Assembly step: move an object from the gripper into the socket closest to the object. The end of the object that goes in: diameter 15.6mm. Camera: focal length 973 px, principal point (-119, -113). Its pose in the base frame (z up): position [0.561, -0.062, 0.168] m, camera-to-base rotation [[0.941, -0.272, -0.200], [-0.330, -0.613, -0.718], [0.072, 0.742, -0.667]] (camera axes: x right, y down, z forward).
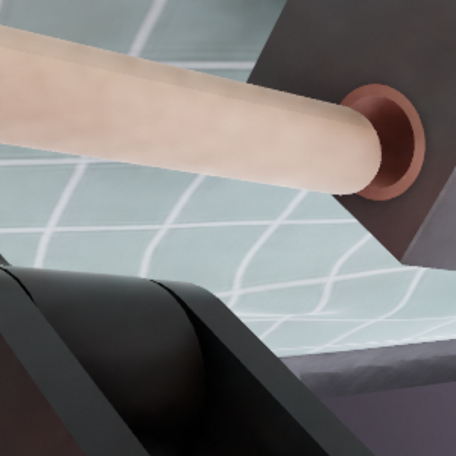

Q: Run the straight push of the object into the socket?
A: No. Swing the object's rear end 12° away from the camera, pivoting on its leading end. Move the object 0.003 m up in the image and 0.001 m away from the camera. Then guide it straight in.
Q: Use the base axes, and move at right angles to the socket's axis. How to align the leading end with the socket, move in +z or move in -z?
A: -z
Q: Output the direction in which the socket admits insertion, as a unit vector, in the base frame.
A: [0.73, -0.68, 0.00]
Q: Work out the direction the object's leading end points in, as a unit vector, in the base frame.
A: [0.60, -0.80, -0.10]
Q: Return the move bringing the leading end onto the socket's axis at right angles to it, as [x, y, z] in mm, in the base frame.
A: [0.6, 0.7, -2.6]
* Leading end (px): (346, 151)
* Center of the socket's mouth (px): (374, 141)
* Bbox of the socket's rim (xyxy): [338, 95, 414, 188]
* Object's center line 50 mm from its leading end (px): (162, 115)
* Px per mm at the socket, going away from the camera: 4.6
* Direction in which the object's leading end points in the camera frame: [0.82, 0.25, 0.52]
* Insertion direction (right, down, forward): [0.91, 0.22, 0.34]
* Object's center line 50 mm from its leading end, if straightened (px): (116, 113)
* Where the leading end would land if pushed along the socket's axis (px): (376, 156)
